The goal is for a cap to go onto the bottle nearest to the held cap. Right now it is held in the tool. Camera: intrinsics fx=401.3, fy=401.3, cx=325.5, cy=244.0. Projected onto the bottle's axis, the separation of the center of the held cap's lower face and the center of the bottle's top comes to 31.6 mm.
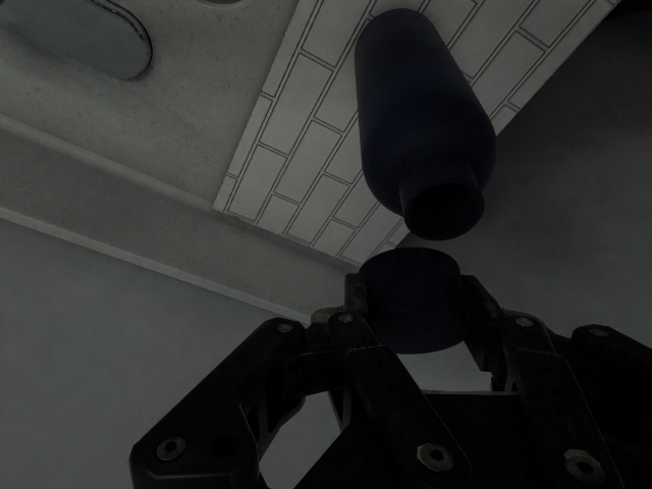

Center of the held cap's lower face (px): (407, 274)
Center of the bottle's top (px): (443, 212)
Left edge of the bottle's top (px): (404, 221)
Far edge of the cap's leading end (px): (415, 297)
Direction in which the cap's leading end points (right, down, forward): [0.03, -0.81, 0.58]
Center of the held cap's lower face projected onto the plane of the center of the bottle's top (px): (399, 225)
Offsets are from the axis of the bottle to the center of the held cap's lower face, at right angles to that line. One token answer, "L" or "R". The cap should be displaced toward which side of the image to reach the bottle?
R
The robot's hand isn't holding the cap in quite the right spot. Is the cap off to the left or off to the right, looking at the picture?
It's off to the left.
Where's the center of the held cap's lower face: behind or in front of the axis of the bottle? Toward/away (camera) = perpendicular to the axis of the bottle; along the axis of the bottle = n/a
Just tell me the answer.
Behind
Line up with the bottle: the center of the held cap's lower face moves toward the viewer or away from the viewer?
Toward
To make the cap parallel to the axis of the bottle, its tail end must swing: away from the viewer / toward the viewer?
Toward
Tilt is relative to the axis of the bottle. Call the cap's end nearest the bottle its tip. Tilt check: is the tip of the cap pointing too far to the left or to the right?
right
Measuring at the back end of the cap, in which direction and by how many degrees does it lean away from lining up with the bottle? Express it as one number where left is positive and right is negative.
+4°
